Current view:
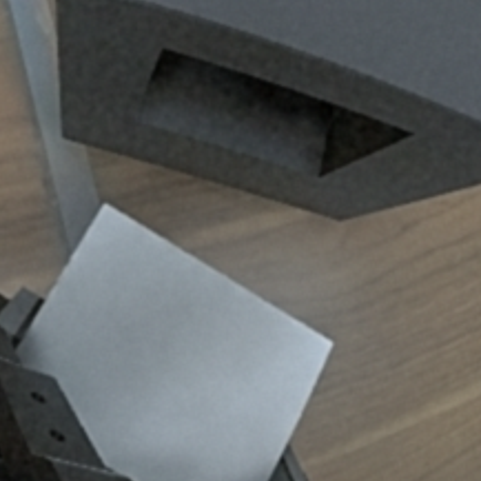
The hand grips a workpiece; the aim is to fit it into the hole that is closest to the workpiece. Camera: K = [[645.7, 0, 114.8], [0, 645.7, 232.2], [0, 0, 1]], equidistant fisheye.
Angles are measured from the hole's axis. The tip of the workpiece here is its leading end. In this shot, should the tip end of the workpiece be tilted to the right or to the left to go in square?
It should be tilted to the left.

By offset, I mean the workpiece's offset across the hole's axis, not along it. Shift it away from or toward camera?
Toward

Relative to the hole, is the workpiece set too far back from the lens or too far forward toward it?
Too far back from the lens, 6 mm.

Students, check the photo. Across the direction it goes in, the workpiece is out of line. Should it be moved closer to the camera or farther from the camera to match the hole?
Closer

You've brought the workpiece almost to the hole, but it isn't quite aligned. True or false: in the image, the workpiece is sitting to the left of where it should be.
True

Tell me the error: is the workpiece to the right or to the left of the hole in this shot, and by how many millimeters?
To the left, 8 millimeters

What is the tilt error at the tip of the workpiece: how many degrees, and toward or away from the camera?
14° away from the camera

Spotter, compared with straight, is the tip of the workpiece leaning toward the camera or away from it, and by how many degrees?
Away from the camera, 14°

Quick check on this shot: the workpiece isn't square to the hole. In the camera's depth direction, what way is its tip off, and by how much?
Away from the camera, 14°
